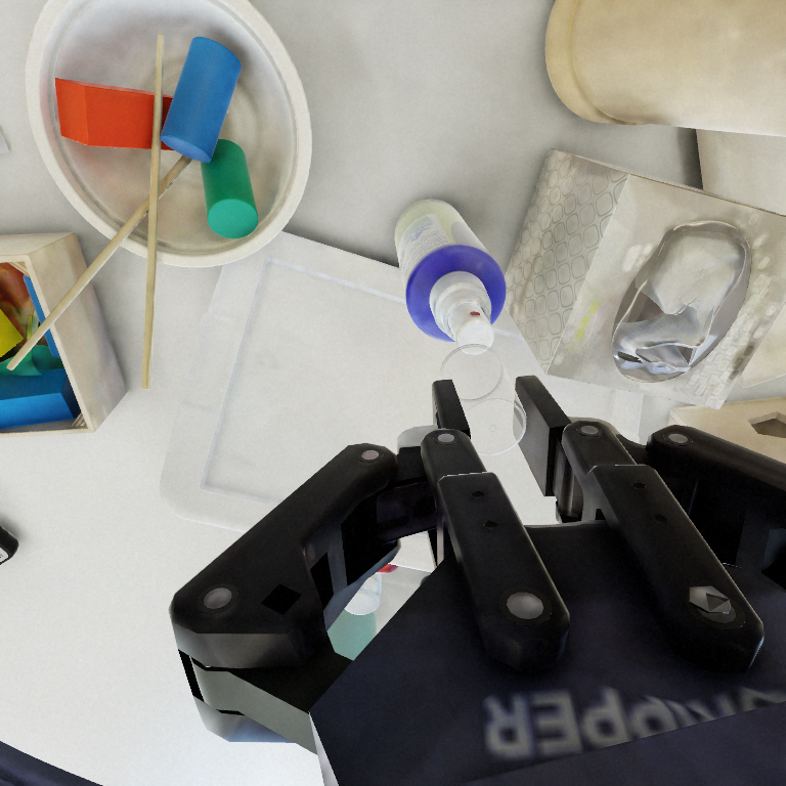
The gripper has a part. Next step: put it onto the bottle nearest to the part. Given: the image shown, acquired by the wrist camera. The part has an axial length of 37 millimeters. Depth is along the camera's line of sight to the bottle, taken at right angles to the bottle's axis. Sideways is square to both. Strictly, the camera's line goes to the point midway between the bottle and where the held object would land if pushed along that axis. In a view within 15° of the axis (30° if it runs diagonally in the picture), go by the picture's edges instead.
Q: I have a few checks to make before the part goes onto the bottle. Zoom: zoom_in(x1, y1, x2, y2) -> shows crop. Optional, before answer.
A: zoom_in(360, 300, 520, 460)
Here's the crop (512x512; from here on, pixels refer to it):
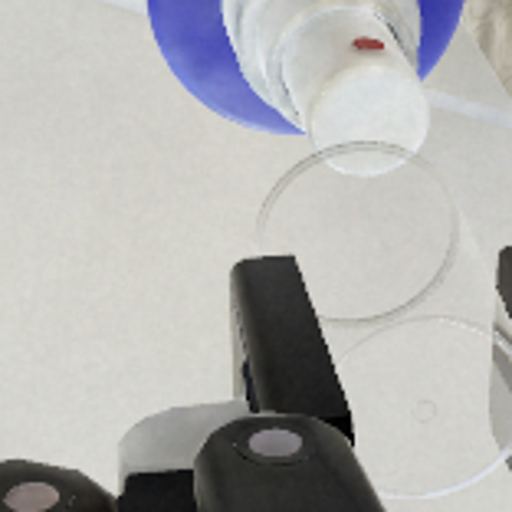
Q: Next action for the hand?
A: Move the part 6.6 mm right and 3.5 mm away from the camera. Then slide it straight on.
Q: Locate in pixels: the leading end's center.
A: (356, 236)
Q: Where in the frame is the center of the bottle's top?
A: (369, 122)
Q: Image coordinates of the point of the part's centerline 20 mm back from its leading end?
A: (390, 322)
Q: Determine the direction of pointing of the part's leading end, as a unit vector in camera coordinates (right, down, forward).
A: [-0.04, -0.47, 0.88]
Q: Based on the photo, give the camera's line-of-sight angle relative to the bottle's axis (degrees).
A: 25.6°
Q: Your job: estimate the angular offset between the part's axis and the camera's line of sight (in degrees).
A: 28.2°
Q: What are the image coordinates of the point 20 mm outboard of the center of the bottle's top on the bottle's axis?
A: (399, 188)
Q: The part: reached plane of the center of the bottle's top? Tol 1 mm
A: no
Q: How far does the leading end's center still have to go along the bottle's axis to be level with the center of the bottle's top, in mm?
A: 33.2 mm
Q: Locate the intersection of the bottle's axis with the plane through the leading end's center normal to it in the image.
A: (422, 238)
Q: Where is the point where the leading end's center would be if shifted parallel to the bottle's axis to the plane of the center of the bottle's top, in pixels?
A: (312, 119)
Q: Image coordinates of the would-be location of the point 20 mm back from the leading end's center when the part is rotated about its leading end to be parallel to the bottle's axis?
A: (390, 325)
